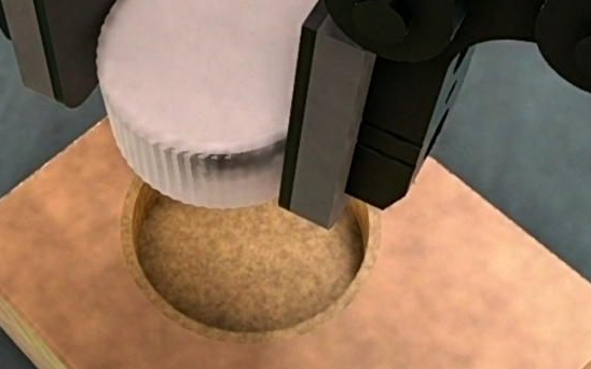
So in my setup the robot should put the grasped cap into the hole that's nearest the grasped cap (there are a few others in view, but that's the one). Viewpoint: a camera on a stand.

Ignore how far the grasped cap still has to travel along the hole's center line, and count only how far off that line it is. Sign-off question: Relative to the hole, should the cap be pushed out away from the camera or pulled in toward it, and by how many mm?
In toward the camera, 4 mm

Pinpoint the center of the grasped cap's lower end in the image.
[225, 108]

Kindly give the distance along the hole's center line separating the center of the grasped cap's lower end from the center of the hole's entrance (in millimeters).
27 mm

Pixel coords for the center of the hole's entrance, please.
[249, 222]

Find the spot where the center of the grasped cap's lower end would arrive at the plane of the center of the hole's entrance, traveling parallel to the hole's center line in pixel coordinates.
[230, 202]

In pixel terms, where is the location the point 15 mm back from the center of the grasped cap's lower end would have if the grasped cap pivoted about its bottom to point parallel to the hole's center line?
[222, 42]

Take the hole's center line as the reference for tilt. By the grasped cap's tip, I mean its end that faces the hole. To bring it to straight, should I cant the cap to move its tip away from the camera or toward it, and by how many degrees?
Tip toward the camera, 3°

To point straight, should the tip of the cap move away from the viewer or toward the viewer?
toward

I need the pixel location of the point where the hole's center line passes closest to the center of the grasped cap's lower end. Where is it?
[247, 130]

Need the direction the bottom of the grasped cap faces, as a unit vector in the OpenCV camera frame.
[0.09, 0.43, 0.90]

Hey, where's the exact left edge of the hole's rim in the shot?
[131, 226]

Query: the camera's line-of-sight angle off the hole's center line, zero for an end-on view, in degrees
28 degrees

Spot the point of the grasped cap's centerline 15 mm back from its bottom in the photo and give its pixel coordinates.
[220, 48]
